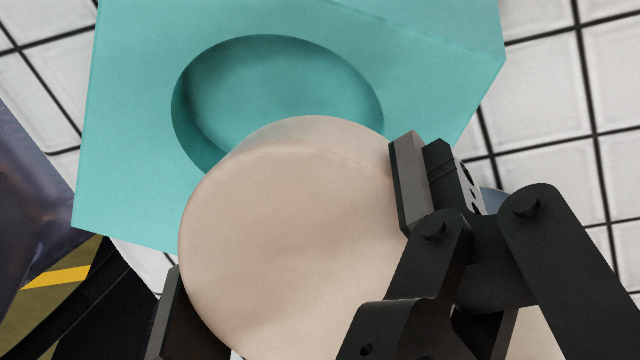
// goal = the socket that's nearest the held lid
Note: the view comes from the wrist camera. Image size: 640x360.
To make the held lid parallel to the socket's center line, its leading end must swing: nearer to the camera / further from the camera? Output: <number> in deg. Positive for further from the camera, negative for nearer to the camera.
-22
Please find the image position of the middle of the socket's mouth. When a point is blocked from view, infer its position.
(277, 127)
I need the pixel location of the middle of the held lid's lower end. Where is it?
(319, 227)
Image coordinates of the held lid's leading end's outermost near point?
(349, 119)
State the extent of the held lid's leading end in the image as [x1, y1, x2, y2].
[208, 115, 436, 329]
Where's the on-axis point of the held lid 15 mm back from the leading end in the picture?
(308, 249)
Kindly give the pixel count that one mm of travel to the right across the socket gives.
3.2
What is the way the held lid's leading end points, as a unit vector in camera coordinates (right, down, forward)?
[0.19, -0.32, 0.93]
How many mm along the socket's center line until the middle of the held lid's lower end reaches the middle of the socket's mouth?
39.2 mm
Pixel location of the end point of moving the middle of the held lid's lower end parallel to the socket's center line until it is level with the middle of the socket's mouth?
(331, 137)
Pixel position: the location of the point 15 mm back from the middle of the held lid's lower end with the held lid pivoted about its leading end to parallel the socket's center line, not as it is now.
(313, 269)
